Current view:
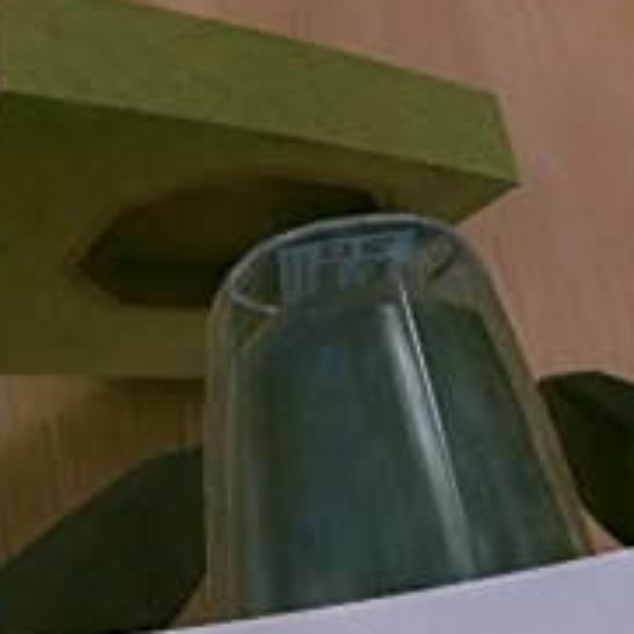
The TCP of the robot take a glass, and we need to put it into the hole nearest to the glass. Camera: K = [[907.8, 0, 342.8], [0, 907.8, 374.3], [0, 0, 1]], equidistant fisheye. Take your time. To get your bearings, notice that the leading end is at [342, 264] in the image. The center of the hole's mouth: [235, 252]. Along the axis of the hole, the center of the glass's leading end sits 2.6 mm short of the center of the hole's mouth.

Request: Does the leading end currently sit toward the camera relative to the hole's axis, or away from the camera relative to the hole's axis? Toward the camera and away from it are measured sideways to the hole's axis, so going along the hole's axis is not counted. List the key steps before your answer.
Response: Leading end at [342, 264], hole at [235, 252]
Gap along the axis ≈ 2.6 mm
Pushed straight in, it lands at [339, 252]
Its miss has a component of 19.0 px away from the camera
Scale that way ≈ 2.01 px/mm
Offset = 19.0 / 2.01 = 9.5 mm
=> Away

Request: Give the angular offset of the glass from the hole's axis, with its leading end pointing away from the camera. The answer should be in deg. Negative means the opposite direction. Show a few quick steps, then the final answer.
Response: If it were straight, the glass would be seen about 68° from end-on
It's seen about 69° from end-on
Its back end leans 69 - 68 = 1° away from the camera, so its leading end points toward the camera
=> -1

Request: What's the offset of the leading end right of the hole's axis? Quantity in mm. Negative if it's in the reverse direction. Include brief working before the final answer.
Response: Leading end at [342, 264], hole at [235, 252]
Gap along the axis ≈ 2.6 mm
Pushed straight in, it lands at [339, 252]
Its miss has a component of 102.7 px right
Scale that way ≈ 5.16 px/mm
Offset = 102.7 / 5.16 = 19.9 mm
=> 19.9
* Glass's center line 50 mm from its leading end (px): [392, 514]
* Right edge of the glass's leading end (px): [459, 244]
